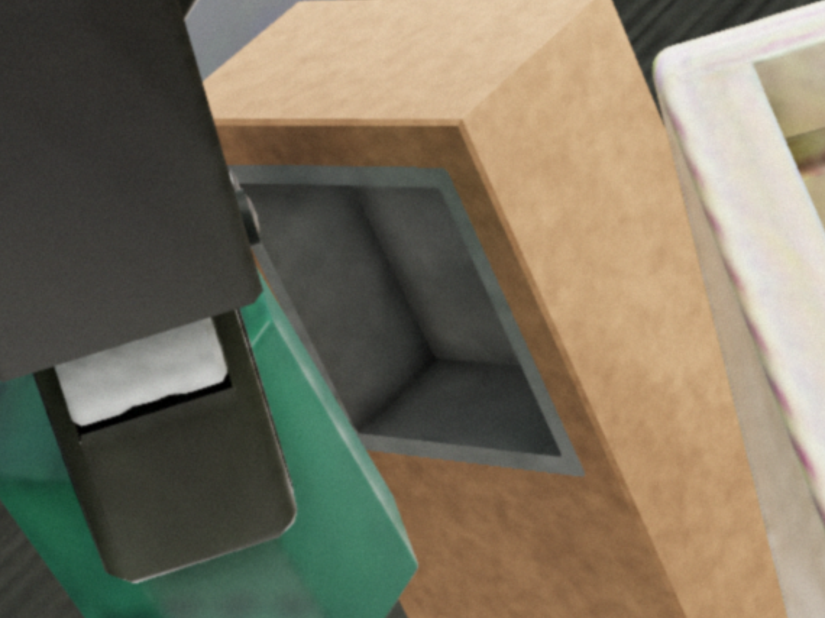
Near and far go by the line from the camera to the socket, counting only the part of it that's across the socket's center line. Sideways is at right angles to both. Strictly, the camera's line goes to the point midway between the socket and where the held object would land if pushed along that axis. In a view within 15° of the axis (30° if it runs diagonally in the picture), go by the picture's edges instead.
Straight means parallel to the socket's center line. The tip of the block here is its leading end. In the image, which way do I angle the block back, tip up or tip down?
Tip down
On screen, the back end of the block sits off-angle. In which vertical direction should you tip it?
Up
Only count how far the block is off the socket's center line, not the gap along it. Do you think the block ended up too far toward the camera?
Yes
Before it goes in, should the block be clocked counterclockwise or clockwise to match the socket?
counterclockwise
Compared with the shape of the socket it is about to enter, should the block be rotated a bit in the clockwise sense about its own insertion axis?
No
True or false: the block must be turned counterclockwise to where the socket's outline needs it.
True
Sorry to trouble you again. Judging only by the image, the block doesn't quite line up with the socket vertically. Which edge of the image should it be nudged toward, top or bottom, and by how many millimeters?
Bottom, 4.9 mm
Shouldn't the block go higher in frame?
No
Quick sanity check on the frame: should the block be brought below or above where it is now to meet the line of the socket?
Below
